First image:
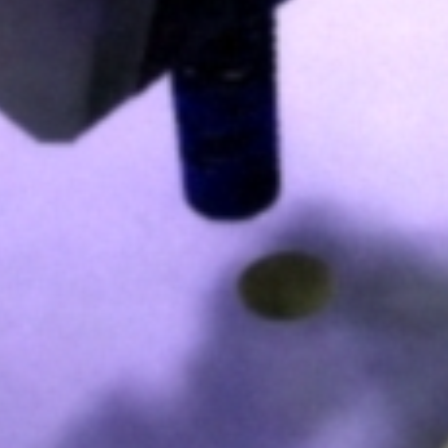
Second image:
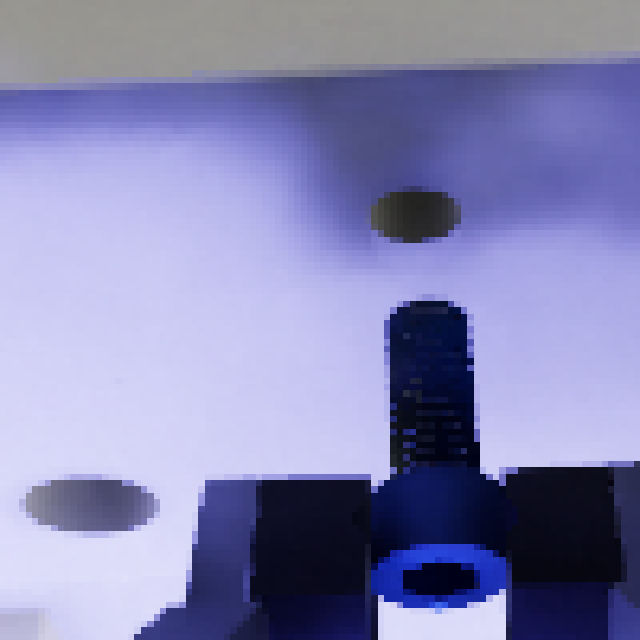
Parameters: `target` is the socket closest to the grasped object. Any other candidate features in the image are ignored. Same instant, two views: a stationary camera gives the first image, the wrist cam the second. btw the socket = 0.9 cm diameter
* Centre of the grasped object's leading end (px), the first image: (232, 193)
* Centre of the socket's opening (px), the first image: (286, 284)
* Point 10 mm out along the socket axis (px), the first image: (278, 198)
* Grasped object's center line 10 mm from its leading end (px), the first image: (225, 93)
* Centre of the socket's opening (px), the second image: (415, 217)
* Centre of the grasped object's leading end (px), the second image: (427, 319)
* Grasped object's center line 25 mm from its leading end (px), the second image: (437, 548)
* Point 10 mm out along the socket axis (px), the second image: (419, 302)
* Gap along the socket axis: 9 mm
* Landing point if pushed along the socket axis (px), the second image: (423, 242)
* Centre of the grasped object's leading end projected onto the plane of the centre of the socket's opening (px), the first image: (244, 271)
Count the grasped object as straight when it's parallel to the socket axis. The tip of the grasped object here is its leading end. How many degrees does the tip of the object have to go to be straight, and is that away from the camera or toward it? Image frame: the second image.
4°, toward the camera
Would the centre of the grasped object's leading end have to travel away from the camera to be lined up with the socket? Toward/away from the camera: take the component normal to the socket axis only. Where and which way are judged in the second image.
No
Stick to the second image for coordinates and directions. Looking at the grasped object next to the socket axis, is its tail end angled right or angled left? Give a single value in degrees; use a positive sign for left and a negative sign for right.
1
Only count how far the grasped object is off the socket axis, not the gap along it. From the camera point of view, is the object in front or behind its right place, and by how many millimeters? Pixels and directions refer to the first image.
Behind, 2 mm
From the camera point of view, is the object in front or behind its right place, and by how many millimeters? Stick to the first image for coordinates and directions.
Behind, 2 mm
